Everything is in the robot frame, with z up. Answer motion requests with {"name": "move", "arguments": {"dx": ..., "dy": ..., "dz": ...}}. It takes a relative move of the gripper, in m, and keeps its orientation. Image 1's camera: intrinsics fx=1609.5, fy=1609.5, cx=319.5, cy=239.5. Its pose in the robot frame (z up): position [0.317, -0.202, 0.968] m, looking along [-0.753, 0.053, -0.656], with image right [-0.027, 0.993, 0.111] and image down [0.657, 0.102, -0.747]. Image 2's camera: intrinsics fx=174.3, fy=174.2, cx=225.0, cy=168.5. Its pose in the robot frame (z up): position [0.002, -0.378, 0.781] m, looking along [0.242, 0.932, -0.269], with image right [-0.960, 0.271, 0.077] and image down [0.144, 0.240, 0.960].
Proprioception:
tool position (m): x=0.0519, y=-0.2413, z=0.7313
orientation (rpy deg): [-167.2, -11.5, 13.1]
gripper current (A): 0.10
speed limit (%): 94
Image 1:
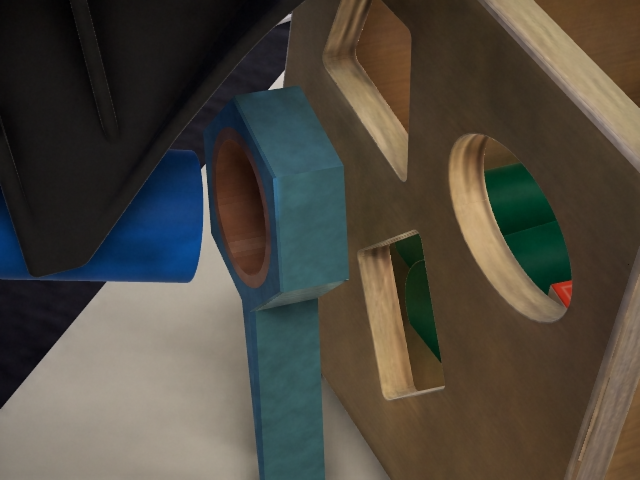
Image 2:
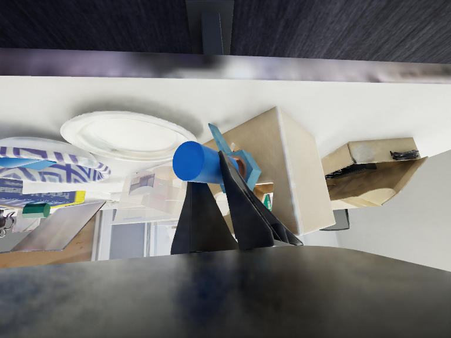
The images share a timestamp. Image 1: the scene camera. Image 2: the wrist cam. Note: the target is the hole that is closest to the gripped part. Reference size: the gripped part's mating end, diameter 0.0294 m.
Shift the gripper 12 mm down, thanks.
{"name": "move", "arguments": {"dx": 0.0000, "dy": 0.0000, "dz": -0.0120}}
